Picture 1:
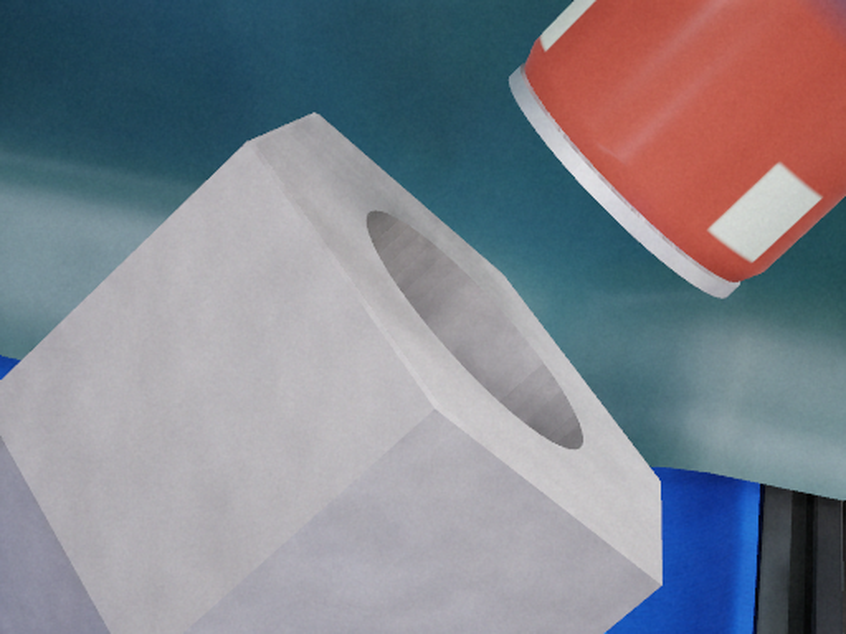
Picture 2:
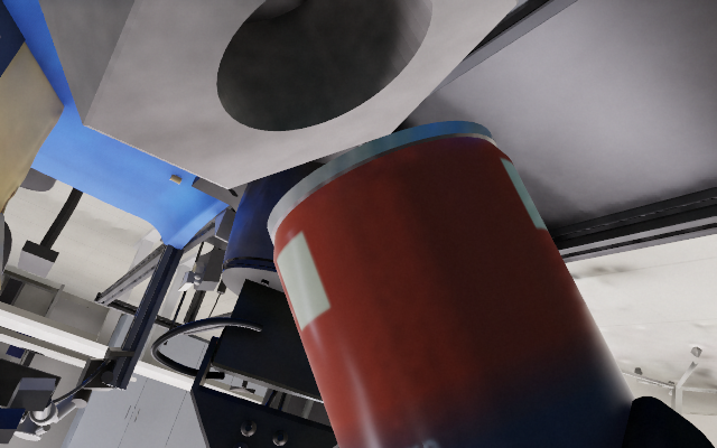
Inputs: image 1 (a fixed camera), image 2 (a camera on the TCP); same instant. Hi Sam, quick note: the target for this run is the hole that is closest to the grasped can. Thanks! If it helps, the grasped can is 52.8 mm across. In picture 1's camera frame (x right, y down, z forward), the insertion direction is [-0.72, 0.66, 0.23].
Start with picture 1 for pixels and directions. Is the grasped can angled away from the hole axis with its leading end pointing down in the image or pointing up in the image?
Down

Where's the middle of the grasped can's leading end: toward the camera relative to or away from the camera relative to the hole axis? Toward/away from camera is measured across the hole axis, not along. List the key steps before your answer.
Picture 1: leading end at (619, 184), hole at (476, 327)
Picture 2: leading end at (381, 191), hole at (329, 58)
Let g be the gap along the axis, d the offset away from picture 1's camera, and s the offset downward in picture 1
s ≈ -1.8 mm
In picture 1 it looks 33.1 mm out along the axis: 0.98 g + 0.21 d = 33.1
In picture 2 it looks -3.9 mm across the axis (right is positive): 0.86 d + 0.52 s = -3.9
Solving: g = 34.5 mm, d = -3.4 mm
So: Toward

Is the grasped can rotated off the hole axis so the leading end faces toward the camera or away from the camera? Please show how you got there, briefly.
If it were straight, the grasped can would be seen about 85° from end-on
It's seen about 81° from end-on
Its back end leans 85 - 81 = 4° toward the camera, so its leading end points away from the camera
So: Away

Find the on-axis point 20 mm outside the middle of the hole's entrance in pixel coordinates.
(563, 249)

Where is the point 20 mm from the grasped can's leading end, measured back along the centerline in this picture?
(708, 97)

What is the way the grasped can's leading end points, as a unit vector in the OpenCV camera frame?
[-0.68, 0.67, 0.29]

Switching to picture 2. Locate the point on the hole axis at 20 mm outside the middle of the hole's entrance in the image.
(367, 126)

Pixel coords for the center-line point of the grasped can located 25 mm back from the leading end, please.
(428, 299)

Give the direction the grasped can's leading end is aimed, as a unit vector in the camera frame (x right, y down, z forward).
[-0.36, -0.88, 0.30]

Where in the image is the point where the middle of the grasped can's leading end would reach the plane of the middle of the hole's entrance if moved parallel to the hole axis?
(314, 67)

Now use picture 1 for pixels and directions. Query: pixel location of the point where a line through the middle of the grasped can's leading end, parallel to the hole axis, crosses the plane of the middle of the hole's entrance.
(466, 322)
